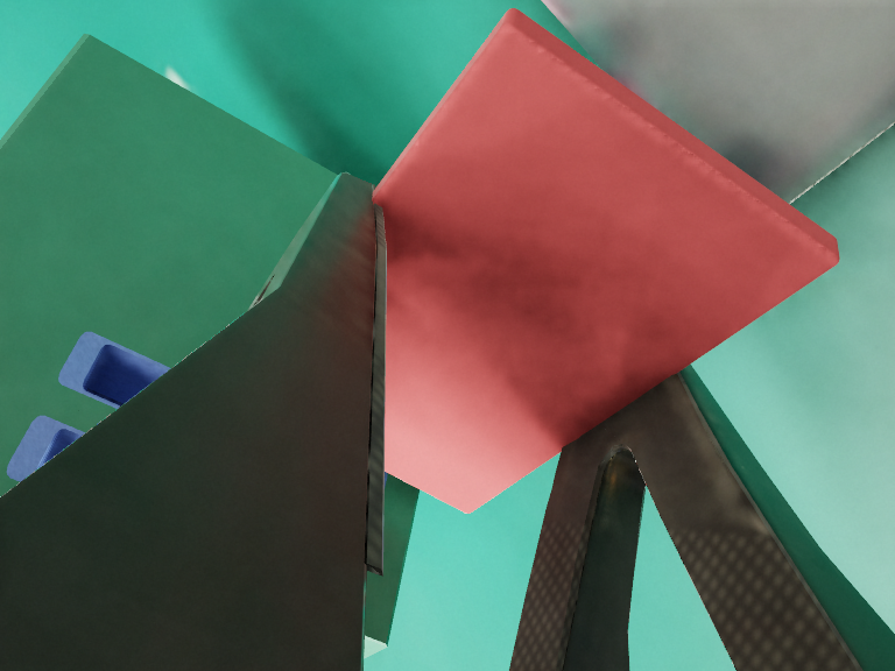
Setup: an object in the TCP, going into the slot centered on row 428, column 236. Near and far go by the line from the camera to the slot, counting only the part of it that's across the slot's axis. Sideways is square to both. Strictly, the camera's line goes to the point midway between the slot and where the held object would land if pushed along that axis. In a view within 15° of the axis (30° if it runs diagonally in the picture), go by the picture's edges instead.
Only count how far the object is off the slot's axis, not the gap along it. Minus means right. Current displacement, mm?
-14.6 mm
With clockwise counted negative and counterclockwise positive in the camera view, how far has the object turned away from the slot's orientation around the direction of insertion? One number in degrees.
-4°
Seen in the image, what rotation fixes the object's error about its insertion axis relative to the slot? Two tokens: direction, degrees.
anticlockwise 4
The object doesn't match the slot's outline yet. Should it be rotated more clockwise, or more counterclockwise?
It should be rotated more counterclockwise.
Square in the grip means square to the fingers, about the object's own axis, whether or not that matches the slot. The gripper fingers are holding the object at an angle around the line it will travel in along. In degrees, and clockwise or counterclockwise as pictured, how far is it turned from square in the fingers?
5 degrees, clockwise
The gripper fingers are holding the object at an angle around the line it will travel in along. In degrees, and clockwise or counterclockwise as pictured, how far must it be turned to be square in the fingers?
5 degrees, counterclockwise
